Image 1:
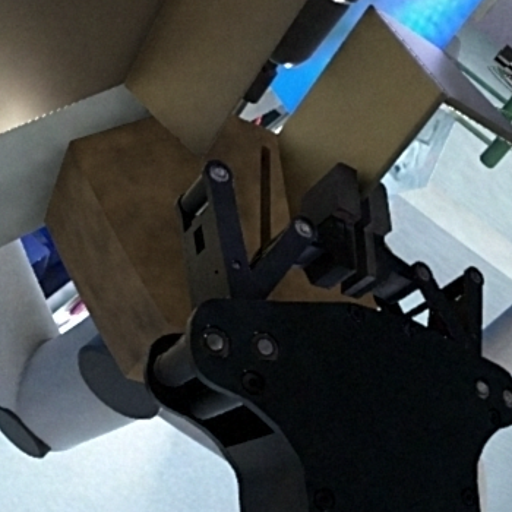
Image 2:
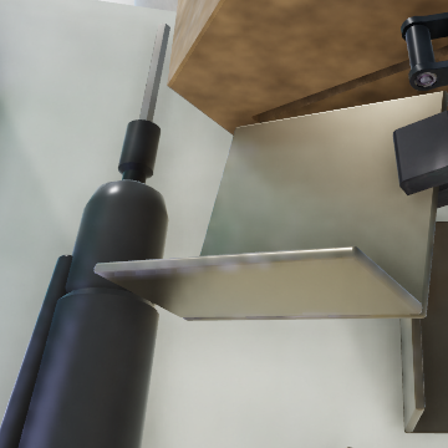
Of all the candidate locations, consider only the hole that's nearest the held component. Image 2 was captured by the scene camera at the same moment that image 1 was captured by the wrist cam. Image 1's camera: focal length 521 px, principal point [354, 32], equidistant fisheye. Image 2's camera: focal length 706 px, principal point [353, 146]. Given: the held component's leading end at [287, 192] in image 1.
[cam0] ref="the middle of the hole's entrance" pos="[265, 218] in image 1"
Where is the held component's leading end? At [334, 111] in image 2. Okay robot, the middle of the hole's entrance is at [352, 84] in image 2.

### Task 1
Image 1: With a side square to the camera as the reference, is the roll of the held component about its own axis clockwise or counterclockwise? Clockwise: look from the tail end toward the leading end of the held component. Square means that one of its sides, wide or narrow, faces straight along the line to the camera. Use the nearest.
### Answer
counterclockwise
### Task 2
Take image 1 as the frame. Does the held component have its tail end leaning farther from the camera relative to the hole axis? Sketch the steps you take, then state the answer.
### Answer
If it were straight, the held component would be seen about 51° from end-on
It's seen about 62° from end-on
Its tail end leans 62 - 51 = 11° farther from the camera, so its leading end points closer to the camera
So: yes
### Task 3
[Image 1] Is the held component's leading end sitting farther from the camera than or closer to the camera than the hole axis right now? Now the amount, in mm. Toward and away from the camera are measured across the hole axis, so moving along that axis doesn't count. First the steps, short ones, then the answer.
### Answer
Image 1: leading end at [287, 192], hole at [265, 218]
Image 2: leading end at [334, 111], hole at [352, 84]
Let g be the gap along the axis, d the offset away from image 1's camera, and s the offset to the right in image 1
s ≈ 0.3 mm
In image 1 it looks 12.6 mm out along the axis: 0.74 g + 0.68 d = 12.6
In image 2 it looks -6.6 mm across the axis (right is positive): -1.0 d + 0.01 s = -6.6
Solving: g = 11.0 mm, d = 6.6 mm
So: farther, 6.6 mm
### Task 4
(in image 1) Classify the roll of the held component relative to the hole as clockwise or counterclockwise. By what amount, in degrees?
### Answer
clockwise, 1°
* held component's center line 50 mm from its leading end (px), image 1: [366, 87]
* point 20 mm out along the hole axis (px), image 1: [291, 185]
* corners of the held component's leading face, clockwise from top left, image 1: [275, 136], [281, 139], [305, 269], [297, 266]
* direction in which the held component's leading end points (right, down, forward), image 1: [-0.57, 0.80, 0.17]
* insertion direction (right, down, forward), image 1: [-0.55, 0.76, 0.35]
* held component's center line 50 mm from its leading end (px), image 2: [306, 252]
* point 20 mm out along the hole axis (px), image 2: [355, 134]
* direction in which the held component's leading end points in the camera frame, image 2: [0.15, -0.85, 0.50]
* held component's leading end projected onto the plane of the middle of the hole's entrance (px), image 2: [333, 84]
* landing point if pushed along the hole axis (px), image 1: [273, 210]
